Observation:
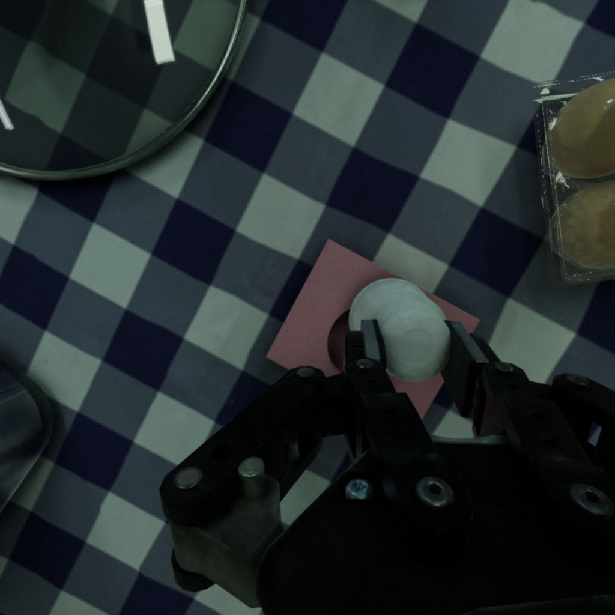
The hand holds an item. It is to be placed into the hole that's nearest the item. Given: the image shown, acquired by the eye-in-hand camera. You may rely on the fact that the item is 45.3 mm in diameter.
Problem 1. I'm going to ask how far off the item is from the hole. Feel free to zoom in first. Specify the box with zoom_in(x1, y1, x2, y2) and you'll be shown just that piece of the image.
zoom_in(250, 170, 490, 410)
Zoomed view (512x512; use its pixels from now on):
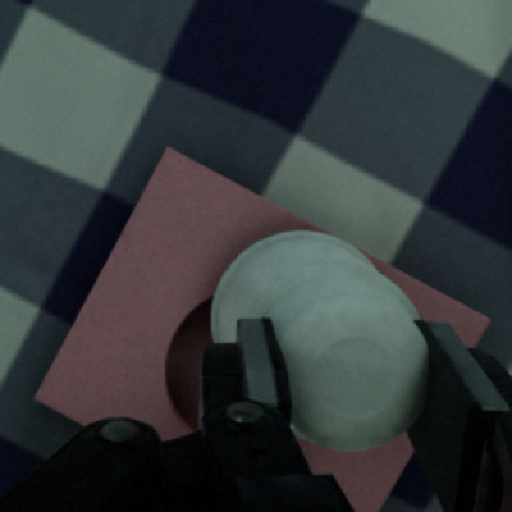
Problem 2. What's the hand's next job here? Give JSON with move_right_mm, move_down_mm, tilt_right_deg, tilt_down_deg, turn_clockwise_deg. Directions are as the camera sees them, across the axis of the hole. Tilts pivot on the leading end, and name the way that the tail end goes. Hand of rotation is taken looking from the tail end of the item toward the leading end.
{"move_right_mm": -11.0, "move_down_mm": 15.3, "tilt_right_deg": 0, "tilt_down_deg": -2, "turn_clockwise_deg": 0}
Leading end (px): x=299, y=318
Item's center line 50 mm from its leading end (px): x=333, y=355
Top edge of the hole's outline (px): x=255, y=285
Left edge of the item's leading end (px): x=210, y=318
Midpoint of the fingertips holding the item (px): x=335, y=363
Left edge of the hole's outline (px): x=164, y=373
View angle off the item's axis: 11 degrees
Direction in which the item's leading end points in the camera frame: [0.07, -0.12, 0.99]
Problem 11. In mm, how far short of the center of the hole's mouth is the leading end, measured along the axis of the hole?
Unclear from nearly end-on: probably 0 to 21 mm. A look from the side would settle it.
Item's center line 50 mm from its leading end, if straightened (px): x=334, y=346
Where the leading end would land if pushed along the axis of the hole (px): x=297, y=317
